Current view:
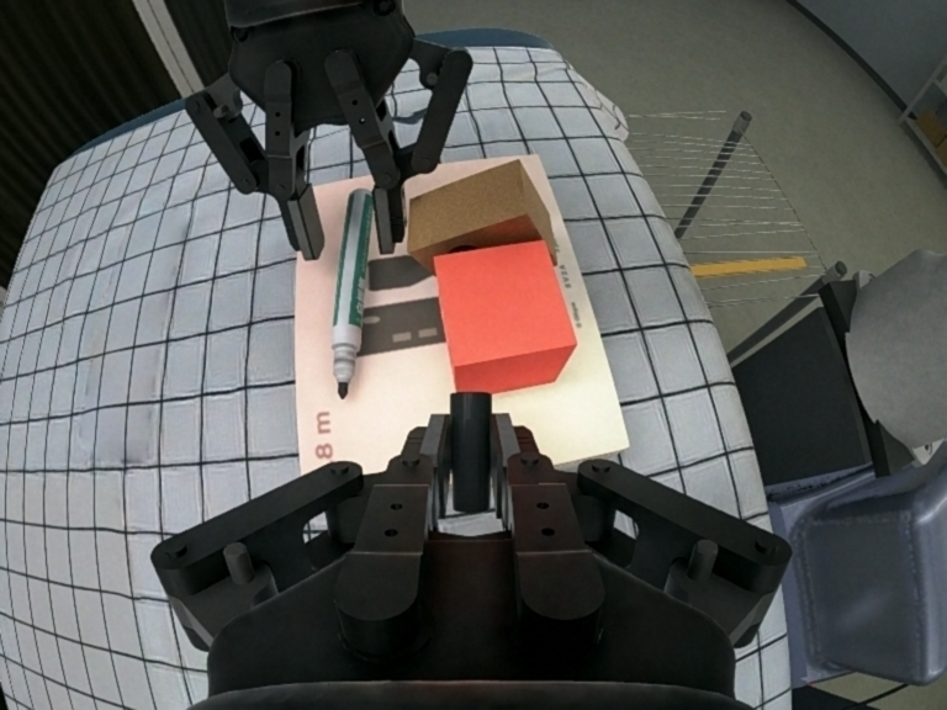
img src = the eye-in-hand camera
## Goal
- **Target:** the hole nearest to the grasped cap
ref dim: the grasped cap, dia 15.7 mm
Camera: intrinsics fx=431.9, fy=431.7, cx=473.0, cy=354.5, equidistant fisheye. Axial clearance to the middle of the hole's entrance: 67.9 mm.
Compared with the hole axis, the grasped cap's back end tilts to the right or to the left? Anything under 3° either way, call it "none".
none
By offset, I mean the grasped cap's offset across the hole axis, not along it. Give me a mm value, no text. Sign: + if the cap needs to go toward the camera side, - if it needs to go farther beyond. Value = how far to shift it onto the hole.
-9.7
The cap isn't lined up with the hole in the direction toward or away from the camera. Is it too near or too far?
Too near
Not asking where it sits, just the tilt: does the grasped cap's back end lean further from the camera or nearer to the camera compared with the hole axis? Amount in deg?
9° further
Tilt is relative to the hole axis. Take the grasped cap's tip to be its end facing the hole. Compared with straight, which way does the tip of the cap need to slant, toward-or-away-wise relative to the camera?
Away from the camera
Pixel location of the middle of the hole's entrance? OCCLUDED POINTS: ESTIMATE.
[465, 255]
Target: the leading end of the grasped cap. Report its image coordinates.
[470, 394]
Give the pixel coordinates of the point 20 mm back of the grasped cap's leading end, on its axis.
[471, 447]
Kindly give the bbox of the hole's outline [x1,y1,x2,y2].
[446, 245, 484, 266]
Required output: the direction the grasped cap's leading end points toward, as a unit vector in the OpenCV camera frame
[-0.01, -0.98, 0.21]
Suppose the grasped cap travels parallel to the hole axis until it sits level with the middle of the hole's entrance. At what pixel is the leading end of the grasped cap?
[465, 243]
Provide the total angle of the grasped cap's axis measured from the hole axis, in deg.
9
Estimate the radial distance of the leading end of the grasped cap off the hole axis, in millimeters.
9.7
